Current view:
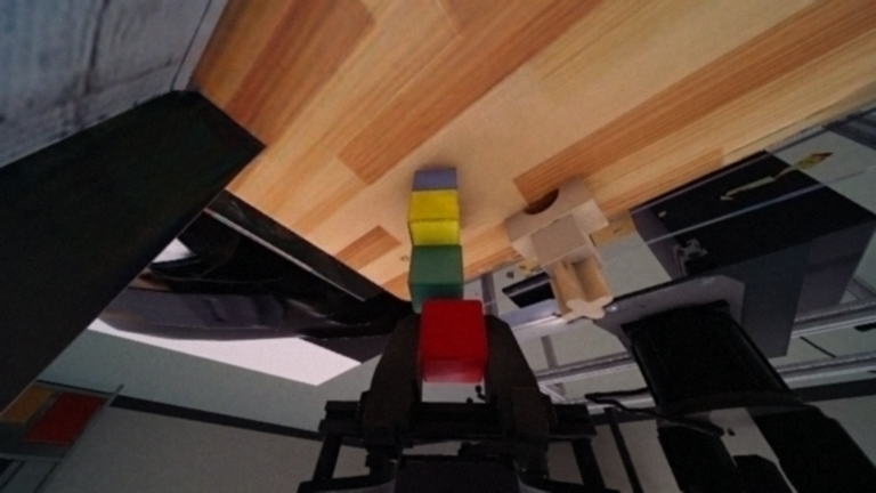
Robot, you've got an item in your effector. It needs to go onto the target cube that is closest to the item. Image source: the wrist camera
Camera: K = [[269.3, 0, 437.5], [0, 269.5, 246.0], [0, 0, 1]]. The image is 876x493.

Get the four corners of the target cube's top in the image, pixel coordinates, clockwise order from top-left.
(407, 284), (463, 283), (463, 313), (414, 314)
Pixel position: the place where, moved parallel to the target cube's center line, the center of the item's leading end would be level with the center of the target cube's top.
(451, 300)
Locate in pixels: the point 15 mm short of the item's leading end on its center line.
(452, 342)
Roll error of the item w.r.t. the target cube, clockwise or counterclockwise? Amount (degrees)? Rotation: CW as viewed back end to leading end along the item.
Clockwise, 1 degree
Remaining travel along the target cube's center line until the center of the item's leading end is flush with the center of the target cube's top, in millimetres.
8.8 mm
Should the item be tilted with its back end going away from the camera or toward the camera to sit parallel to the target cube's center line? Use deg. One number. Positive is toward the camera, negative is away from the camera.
-1
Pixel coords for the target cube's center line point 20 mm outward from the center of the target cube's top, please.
(436, 334)
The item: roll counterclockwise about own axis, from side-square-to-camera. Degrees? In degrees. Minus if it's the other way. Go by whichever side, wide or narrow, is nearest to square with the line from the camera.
0
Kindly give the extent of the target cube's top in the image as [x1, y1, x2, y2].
[407, 283, 463, 314]
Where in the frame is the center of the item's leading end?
(452, 314)
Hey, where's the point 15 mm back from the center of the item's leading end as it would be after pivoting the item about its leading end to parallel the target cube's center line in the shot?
(452, 342)
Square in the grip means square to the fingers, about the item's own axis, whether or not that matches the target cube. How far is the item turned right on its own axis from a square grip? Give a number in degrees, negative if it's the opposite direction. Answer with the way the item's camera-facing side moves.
0
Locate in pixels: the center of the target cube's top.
(437, 300)
